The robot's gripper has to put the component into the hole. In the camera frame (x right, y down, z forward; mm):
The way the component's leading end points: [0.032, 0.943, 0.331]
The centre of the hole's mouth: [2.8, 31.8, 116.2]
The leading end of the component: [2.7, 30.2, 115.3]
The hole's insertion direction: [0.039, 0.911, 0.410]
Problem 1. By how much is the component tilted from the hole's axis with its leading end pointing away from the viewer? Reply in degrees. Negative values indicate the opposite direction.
-5
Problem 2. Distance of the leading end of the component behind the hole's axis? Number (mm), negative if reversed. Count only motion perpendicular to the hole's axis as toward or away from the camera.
-0.1
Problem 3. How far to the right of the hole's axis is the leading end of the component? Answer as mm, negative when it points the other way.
0.0
